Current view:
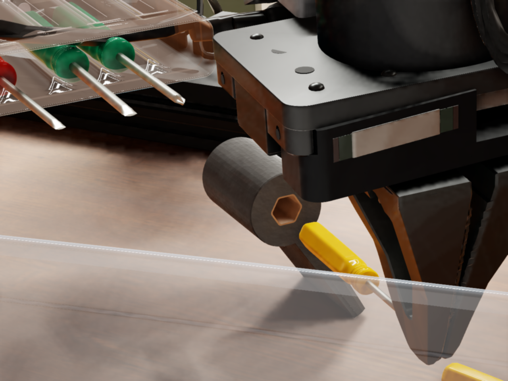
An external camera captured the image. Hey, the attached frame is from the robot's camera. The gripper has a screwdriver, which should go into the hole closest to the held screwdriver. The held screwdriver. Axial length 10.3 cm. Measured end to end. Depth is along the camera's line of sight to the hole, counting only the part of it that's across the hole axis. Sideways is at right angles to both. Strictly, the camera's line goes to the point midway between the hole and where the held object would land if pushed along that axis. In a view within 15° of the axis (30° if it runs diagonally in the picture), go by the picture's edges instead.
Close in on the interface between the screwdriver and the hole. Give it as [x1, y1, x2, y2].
[280, 160, 410, 290]
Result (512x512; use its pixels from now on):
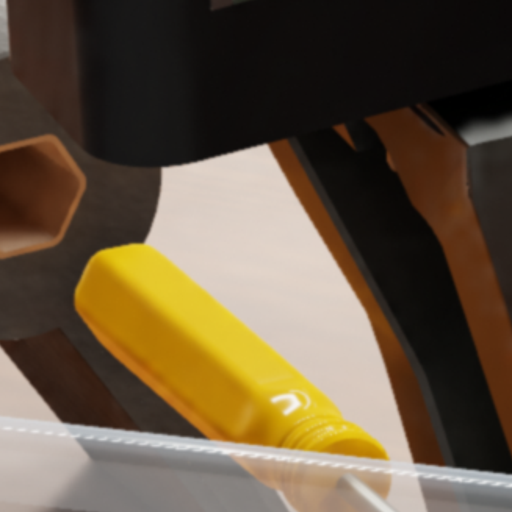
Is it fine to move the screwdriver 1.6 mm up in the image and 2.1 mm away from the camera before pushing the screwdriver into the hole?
Not yet. That move goes the wrong way. Swing the screwdriver's back end 6° away from the camera, pivoting on its leading end. Move the screwdriver 1.6 mm up in the image and 2.1 mm towards the camera. Then slide it straight in.
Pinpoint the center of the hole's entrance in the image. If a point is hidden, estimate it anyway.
(25, 196)
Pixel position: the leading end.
(116, 285)
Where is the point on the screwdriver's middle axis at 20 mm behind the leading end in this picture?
(199, 357)
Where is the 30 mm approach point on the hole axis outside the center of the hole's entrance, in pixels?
(175, 308)
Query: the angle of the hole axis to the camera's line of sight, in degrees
33°
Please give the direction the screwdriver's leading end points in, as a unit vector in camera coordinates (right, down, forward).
[-0.33, -0.29, 0.90]
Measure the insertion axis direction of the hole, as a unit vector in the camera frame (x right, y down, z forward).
[-0.42, -0.32, 0.85]
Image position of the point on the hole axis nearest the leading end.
(111, 260)
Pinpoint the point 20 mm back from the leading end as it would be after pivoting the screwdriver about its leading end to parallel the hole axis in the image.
(220, 363)
